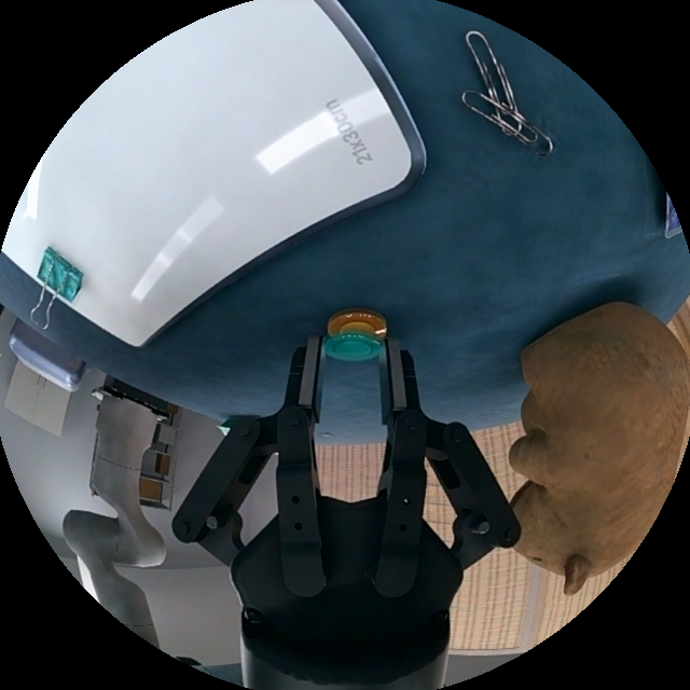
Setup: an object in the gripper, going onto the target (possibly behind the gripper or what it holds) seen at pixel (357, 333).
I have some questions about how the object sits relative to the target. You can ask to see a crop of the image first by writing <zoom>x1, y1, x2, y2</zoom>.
<zoom>290, 280, 410, 400</zoom>
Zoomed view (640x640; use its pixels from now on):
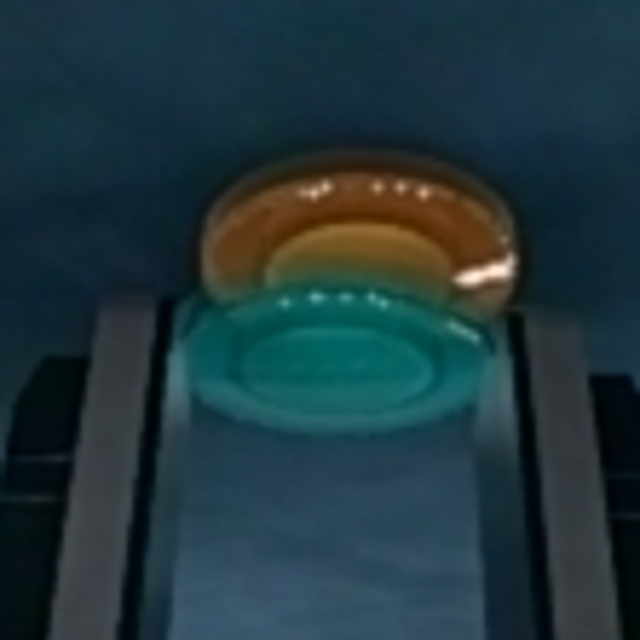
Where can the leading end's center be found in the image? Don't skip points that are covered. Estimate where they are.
(337, 321)
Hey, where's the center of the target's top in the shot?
(359, 286)
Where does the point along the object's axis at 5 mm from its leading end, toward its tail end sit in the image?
(336, 368)
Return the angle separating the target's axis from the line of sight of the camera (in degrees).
57°
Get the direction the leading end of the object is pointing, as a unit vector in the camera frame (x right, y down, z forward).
[0.04, -0.89, 0.45]
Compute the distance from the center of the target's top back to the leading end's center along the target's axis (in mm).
3 mm
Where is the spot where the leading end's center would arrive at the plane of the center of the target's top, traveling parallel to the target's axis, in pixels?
(337, 296)
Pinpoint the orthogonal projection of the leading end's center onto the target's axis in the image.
(359, 311)
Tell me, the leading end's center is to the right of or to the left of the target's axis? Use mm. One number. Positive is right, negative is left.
-2
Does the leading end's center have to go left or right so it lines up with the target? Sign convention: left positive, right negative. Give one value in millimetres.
-2
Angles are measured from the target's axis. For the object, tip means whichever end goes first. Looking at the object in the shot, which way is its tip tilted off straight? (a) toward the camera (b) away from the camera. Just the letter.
a
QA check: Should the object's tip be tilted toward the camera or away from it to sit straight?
The tip should be tilted 3° away from the camera.
